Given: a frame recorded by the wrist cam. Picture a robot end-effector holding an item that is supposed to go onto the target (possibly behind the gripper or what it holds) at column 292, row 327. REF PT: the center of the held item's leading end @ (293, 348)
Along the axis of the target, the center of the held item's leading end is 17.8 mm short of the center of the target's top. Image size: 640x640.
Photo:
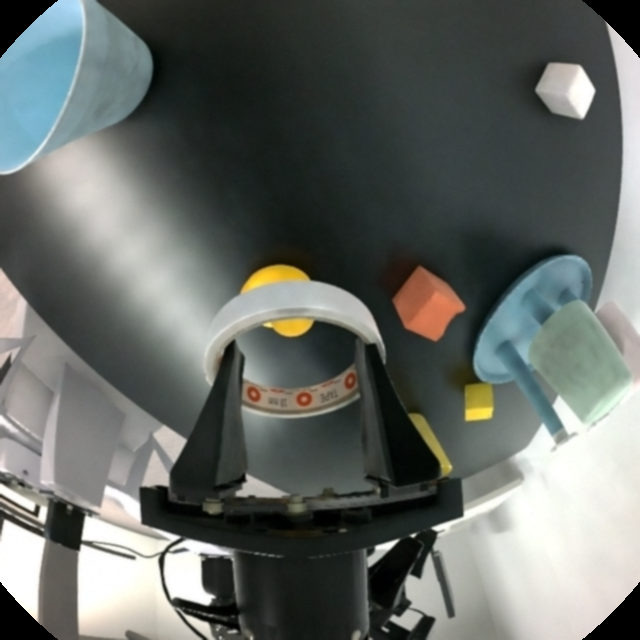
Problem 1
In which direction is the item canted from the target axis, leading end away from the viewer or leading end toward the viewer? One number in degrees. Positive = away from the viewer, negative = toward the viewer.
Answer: -5

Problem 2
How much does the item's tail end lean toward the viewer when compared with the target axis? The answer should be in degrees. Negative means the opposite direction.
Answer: -5

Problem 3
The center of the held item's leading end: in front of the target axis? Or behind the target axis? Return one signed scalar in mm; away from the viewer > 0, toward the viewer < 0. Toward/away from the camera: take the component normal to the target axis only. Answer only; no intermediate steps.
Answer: -0.4

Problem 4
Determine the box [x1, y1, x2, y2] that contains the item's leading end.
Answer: [208, 279, 375, 393]

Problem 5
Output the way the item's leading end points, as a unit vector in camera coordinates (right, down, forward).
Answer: [-0.13, -0.69, 0.71]

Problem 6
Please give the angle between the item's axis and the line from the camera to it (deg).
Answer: 50

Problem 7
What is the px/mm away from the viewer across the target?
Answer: 1.3

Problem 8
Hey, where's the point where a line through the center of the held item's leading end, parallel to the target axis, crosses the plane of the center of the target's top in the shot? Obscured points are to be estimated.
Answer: (291, 326)

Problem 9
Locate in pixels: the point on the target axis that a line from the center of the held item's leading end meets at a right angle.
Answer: (294, 349)

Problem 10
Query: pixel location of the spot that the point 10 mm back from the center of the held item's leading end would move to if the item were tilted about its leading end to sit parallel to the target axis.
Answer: (294, 362)

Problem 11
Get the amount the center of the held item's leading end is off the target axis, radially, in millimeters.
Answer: 0.5
